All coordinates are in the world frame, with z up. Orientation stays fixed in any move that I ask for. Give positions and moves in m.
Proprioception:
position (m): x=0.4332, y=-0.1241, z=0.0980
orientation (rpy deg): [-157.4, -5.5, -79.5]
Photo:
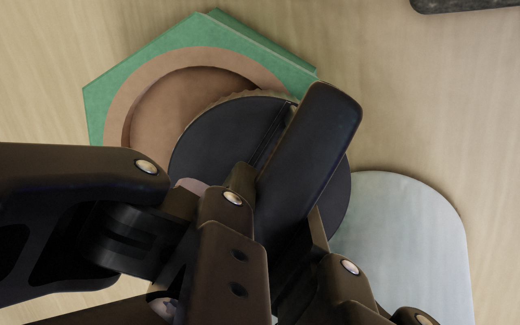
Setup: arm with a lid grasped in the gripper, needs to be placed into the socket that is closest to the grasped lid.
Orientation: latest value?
[-157.4, -5.5, -79.5]
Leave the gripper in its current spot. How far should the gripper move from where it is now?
x=0.0000, y=0.0000, z=0.0000
